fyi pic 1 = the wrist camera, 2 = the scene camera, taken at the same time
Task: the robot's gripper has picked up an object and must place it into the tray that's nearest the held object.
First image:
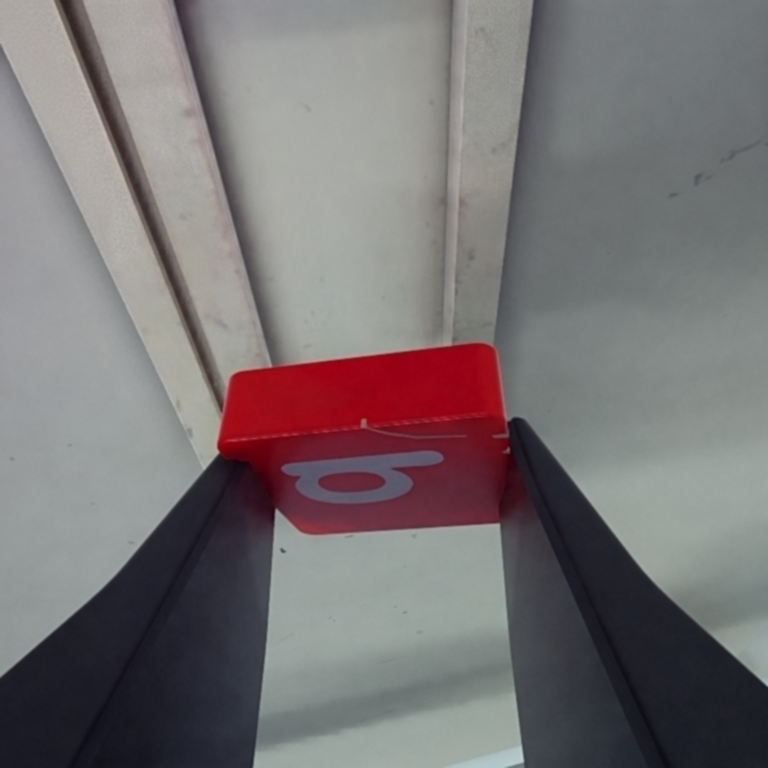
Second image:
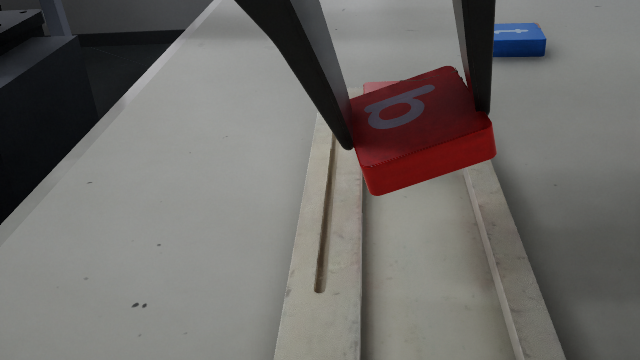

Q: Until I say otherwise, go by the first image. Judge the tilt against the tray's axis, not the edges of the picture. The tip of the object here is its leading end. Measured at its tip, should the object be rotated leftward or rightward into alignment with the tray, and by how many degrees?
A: Leftward, 15°
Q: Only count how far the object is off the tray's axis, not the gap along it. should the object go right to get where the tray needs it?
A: yes
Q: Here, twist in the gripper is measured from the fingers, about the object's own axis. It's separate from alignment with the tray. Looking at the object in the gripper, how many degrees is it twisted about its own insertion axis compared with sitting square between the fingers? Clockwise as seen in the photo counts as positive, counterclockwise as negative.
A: -9°
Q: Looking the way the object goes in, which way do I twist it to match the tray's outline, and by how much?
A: Clockwise, 10°
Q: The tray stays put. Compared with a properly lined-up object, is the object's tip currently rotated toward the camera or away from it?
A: The tip is rotated 9° toward the camera.
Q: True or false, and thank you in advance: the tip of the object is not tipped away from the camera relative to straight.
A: True
